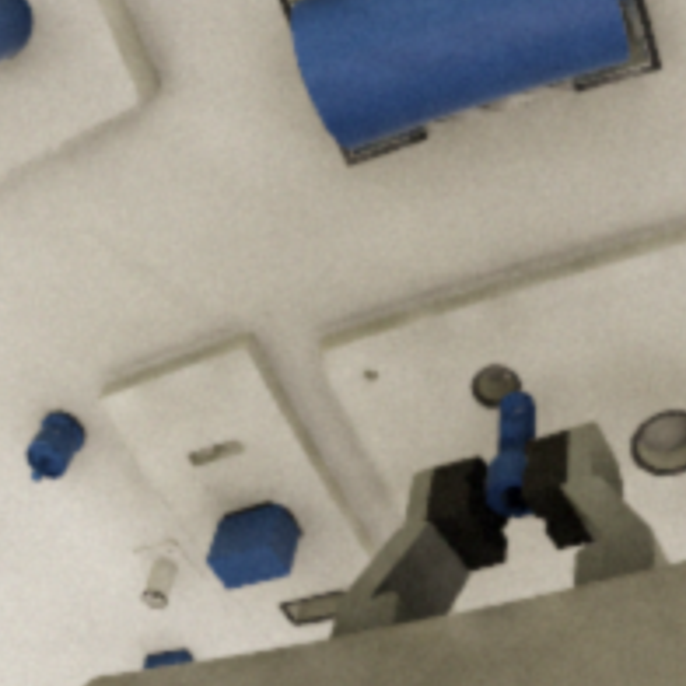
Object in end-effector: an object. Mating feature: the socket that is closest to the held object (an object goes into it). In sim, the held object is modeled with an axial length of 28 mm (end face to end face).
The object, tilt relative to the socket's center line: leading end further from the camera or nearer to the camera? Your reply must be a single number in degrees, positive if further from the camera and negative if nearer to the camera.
-8.3

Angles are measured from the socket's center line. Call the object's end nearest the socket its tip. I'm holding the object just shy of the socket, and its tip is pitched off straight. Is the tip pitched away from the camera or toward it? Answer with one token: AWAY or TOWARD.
TOWARD

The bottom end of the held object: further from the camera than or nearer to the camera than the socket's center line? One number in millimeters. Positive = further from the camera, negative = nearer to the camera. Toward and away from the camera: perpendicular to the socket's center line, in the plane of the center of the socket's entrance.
-6.3

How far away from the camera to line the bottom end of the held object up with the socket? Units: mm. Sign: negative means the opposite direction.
6.3

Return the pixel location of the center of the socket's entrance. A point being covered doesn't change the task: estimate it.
(496, 387)

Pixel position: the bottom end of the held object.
(517, 404)

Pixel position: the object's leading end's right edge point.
(535, 404)

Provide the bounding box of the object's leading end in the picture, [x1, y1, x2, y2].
[499, 391, 535, 417]

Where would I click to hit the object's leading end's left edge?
(499, 404)

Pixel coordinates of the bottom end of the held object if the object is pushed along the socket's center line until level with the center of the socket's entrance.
(515, 365)

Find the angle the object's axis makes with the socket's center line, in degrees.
8.5°
